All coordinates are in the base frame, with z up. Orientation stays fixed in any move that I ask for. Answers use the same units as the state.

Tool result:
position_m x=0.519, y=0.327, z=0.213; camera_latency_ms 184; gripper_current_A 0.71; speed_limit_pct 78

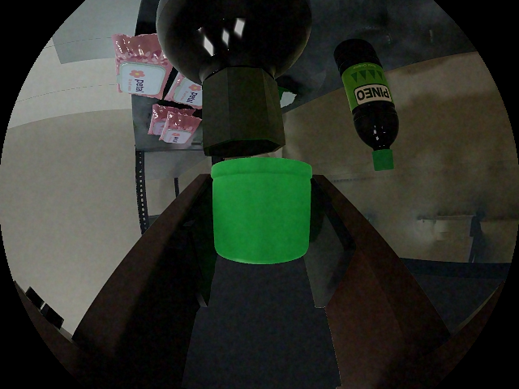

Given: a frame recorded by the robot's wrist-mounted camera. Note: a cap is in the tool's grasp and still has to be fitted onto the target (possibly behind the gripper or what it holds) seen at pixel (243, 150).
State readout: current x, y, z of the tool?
x=0.519, y=0.327, z=0.213
